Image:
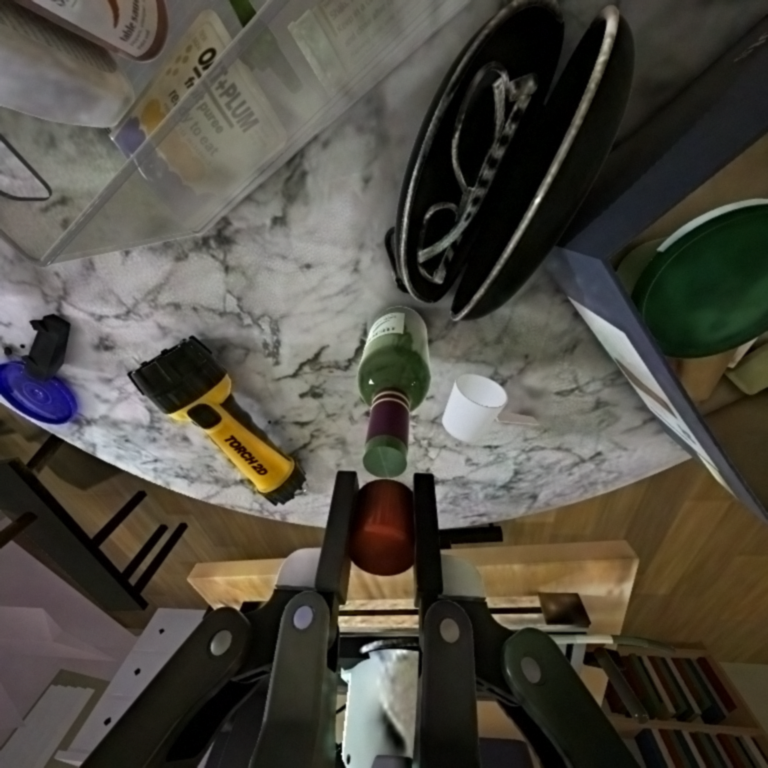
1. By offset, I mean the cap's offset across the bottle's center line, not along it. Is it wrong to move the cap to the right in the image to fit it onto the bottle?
Yes

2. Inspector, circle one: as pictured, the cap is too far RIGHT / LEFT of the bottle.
Right

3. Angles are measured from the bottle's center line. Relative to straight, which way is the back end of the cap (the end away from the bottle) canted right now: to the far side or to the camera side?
Camera side

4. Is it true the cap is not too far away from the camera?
Yes

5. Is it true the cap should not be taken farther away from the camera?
No
